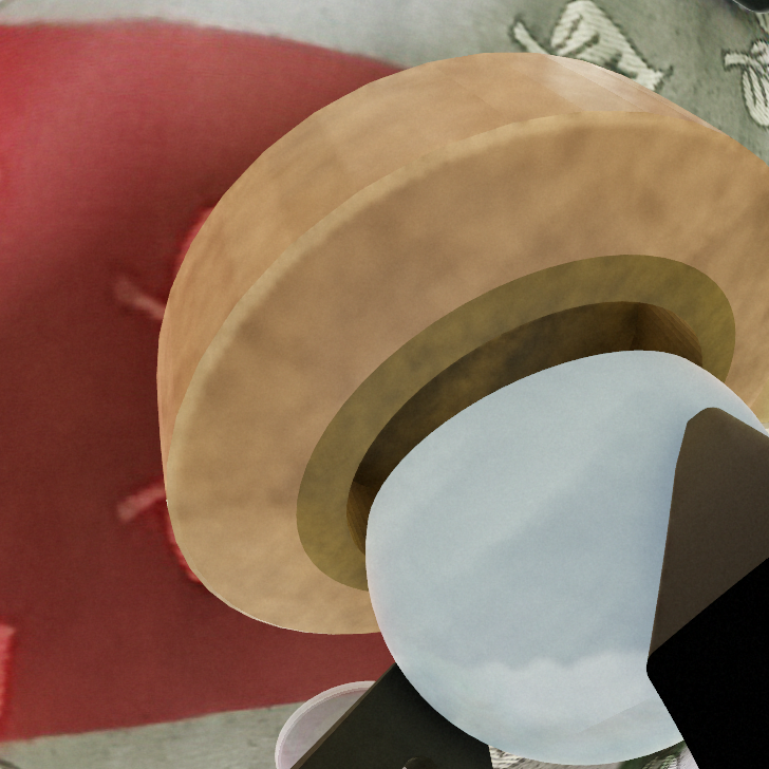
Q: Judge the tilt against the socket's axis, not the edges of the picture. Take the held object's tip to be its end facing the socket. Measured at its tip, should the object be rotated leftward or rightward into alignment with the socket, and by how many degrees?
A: Leftward, 5°
